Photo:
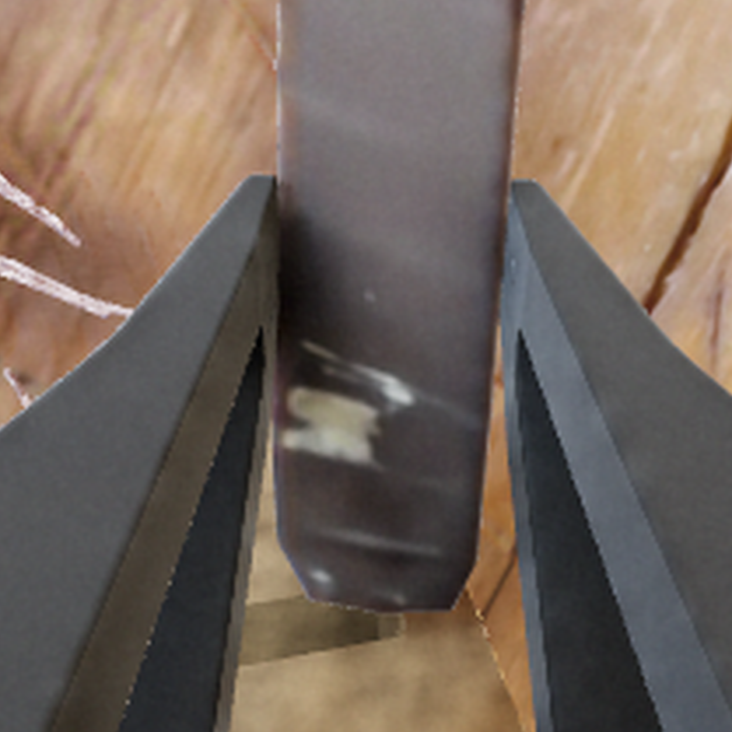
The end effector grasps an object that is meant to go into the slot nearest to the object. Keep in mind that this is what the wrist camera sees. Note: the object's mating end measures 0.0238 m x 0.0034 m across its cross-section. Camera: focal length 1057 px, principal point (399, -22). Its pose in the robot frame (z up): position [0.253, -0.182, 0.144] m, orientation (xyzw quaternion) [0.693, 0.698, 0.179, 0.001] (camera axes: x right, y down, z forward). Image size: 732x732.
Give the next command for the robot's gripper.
Twist the object 24° anticlockwise, as seen from its rear end. Shift the object 10.0 mm to the left. Then slide it straight in.
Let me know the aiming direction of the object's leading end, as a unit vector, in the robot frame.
[1.00, 0.00, 0.00]
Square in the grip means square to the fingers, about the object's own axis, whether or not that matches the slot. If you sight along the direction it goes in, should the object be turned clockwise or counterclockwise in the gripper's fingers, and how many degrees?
Counterclockwise, 10 degrees
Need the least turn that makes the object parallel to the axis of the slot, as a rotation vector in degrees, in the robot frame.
[0, 0, 0]
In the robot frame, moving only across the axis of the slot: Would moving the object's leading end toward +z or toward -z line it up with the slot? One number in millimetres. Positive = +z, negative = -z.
-1.9
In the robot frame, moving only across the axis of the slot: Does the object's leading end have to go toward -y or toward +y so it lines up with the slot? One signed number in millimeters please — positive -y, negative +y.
9.8
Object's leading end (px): (369, 604)
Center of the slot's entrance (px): (280, 627)
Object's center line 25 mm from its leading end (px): (376, 414)
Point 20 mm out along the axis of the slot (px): (282, 478)
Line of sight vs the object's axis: 45°
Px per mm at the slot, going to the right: 8.8
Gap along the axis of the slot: 3.0 mm
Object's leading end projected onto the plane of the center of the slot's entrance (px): (368, 626)
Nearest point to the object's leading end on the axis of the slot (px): (280, 606)
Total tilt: 0°
